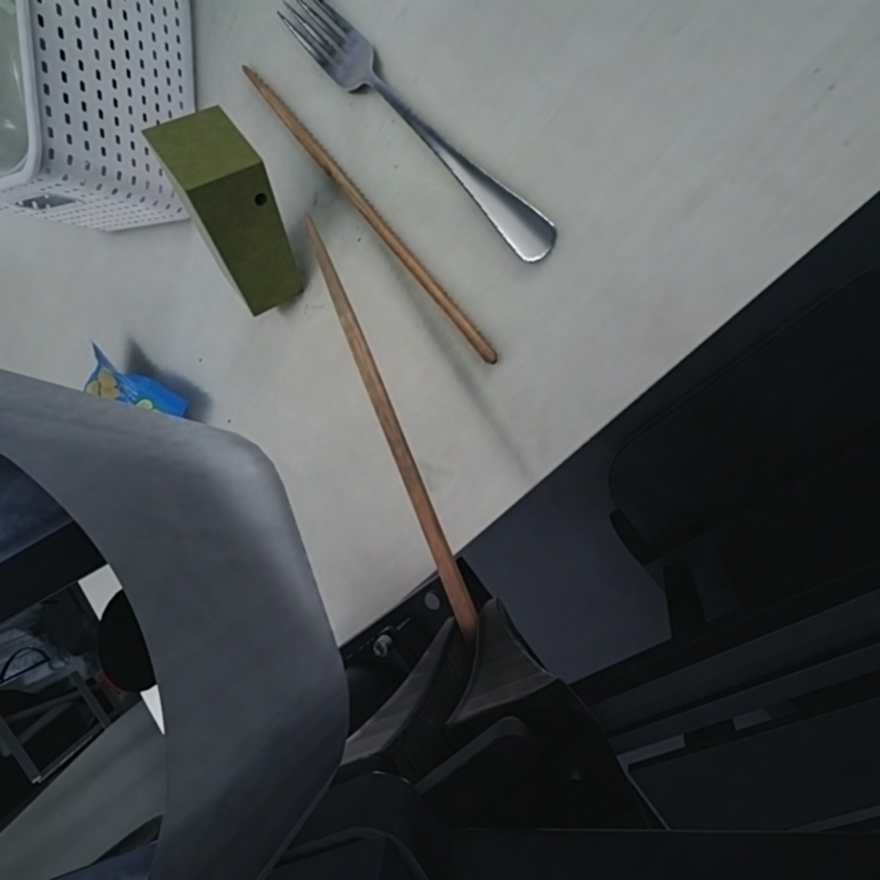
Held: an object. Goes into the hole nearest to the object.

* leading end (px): (305, 212)
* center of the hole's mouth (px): (261, 199)
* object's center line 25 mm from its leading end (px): (321, 252)
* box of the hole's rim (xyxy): [254, 193, 267, 205]
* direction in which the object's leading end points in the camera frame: [-0.38, -0.87, 0.31]
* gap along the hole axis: 17.5 mm
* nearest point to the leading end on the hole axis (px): (281, 225)
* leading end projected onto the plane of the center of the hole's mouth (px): (285, 187)
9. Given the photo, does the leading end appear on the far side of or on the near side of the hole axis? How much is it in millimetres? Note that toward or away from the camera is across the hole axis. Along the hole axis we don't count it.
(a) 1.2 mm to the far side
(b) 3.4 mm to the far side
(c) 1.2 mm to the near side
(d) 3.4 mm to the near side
b
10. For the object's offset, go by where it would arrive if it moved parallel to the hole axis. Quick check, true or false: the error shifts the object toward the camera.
False
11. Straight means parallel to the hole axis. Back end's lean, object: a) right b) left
b
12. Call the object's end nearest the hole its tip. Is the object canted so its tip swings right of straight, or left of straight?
Right
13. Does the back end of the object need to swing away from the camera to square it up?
Yes
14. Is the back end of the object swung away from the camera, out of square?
No
